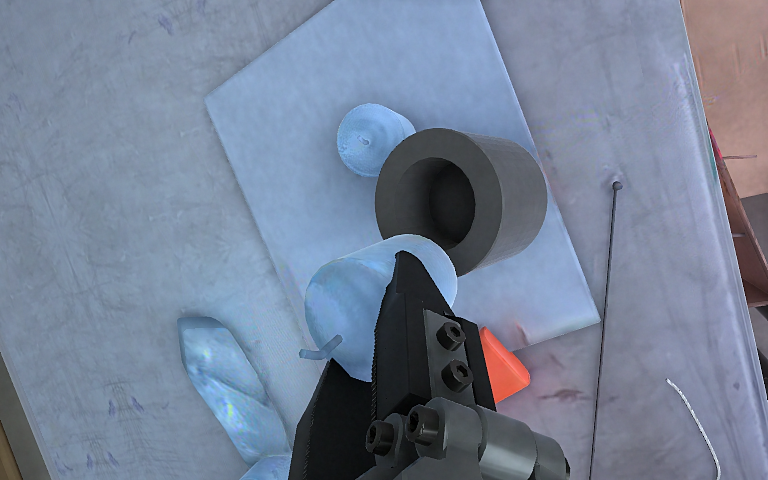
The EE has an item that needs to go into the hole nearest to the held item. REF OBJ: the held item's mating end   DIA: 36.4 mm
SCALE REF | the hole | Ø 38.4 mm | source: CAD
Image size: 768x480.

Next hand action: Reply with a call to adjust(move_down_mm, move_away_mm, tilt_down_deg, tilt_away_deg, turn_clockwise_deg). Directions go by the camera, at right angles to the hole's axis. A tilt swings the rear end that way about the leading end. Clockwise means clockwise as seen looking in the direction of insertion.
adjust(-25.7, 1.7, -9, 7, 0)
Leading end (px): [415, 277]
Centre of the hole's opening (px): [432, 205]
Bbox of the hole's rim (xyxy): [394, 157, 475, 252]
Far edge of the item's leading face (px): [377, 284]
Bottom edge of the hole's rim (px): [441, 252]
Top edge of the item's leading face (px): [402, 233]
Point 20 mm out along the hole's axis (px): [403, 208]
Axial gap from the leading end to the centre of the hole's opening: 24 mm
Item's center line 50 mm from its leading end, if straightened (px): [312, 309]
